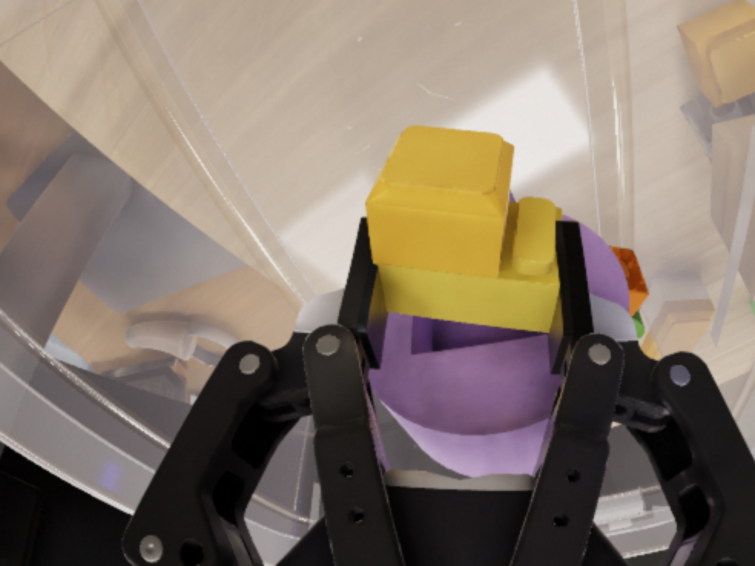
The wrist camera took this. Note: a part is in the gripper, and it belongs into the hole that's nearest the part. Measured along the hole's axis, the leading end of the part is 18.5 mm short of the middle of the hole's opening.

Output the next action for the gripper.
Tilt the part's tail end 15 deg to the left, pivoting on its leading end. Twist it 10 deg anticlockwise, as seen from its tail end. Move the part 2.1 mm to the right and 6.5 mm further from the camera. Then slide it straight in.
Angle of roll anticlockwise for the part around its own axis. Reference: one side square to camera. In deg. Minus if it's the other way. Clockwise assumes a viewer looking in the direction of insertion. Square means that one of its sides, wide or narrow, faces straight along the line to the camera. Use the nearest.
-5
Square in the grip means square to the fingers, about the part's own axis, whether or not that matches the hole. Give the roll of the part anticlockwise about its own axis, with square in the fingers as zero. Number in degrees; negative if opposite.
-6
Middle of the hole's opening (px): (485, 300)
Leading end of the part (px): (471, 281)
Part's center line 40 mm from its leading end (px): (478, 168)
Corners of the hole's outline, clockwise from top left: (414, 274), (552, 250), (568, 330), (410, 354)
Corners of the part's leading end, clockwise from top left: (405, 237), (553, 254), (550, 333), (379, 311)
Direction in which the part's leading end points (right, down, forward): [-0.06, 0.75, 0.66]
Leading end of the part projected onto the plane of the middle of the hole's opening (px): (484, 317)
